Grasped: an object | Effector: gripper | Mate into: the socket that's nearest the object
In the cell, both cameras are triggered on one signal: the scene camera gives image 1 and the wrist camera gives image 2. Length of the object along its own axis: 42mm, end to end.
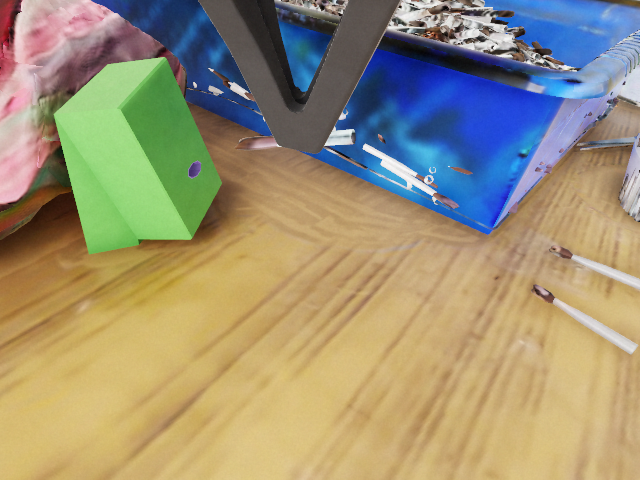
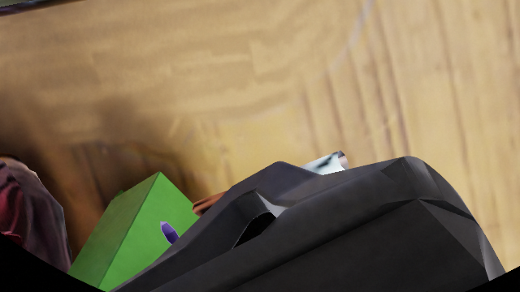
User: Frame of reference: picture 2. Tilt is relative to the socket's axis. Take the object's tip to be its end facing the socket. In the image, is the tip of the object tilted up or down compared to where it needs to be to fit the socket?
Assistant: up

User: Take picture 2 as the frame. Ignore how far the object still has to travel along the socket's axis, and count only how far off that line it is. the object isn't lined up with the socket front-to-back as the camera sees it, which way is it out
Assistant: forward, toward the camera

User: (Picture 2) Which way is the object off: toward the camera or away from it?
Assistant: Toward the camera, 8 mm.

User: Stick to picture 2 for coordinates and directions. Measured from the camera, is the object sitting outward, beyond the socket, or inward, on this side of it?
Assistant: Inward
